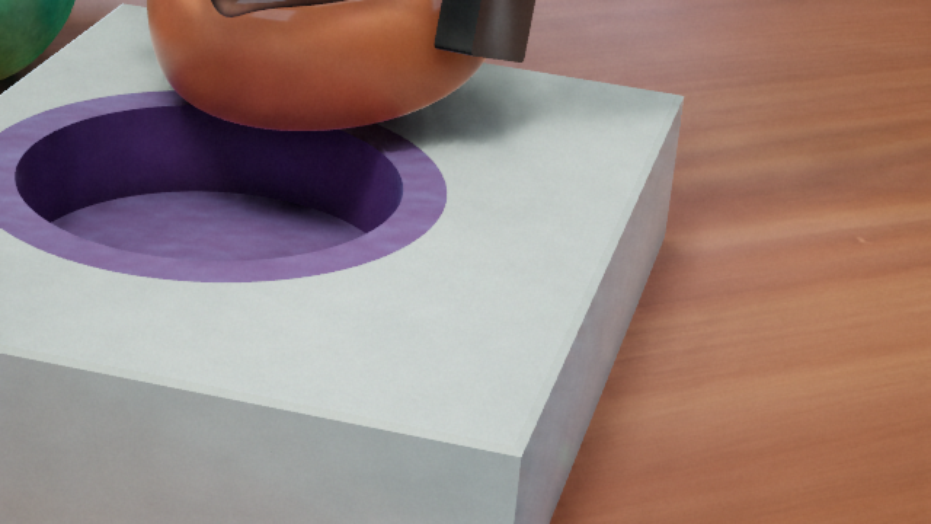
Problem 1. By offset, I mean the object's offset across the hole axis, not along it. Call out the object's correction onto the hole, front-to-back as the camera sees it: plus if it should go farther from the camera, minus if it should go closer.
-39.5 mm
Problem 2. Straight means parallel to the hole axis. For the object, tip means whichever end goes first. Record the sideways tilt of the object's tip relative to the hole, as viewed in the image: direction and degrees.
Right, 9°
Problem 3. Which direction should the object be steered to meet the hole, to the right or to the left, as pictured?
It should be steered to the left.
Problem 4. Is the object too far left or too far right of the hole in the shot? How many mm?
Right, 18.7 mm
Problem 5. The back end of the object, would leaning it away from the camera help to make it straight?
Yes
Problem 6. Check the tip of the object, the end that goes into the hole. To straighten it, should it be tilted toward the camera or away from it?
Toward the camera
